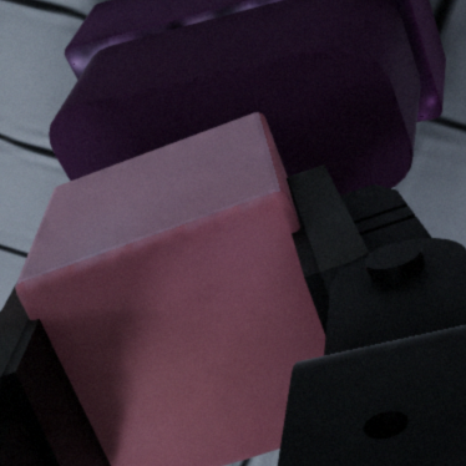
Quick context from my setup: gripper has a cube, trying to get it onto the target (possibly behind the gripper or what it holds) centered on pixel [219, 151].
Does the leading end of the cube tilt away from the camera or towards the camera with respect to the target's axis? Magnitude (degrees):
23 degrees away
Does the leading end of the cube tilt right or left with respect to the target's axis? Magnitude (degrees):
8 degrees left
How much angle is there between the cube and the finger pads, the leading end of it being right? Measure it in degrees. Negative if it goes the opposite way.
0
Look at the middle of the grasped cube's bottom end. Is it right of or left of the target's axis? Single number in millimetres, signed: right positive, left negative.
1.2
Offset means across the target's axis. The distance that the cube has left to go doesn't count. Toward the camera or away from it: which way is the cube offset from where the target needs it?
Away
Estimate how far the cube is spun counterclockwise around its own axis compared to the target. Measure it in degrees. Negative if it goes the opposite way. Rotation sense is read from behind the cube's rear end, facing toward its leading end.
0
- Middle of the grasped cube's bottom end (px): (194, 242)
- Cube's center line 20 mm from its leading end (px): (195, 305)
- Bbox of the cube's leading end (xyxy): [51, 107, 331, 362]
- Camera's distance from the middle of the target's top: 14.6 cm
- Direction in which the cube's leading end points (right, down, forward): [0.03, -0.35, 0.94]
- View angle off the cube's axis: 24 degrees
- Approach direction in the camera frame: [0.27, -0.63, 0.73]
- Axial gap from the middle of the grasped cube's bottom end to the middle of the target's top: 18.6 mm
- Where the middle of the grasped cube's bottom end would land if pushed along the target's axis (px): (221, 166)
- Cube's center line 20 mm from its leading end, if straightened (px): (157, 343)
